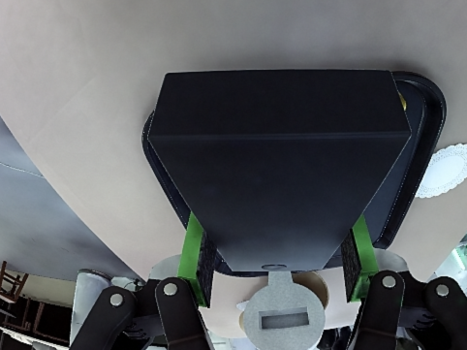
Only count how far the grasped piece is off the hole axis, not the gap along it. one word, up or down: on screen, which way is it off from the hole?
down
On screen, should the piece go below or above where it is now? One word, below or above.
above
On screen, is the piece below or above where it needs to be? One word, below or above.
below
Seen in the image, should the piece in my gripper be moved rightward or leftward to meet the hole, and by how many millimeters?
Leftward, 8.3 mm
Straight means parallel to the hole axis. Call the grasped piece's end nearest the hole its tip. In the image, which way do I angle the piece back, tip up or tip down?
Tip down
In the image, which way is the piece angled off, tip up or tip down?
Tip up
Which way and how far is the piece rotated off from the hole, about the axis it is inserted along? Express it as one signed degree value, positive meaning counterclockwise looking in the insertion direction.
-4°
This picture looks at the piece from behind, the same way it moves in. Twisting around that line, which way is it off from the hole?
Clockwise.
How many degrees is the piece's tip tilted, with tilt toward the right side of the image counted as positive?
-5°
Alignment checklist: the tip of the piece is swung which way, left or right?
left
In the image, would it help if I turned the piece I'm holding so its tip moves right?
Yes
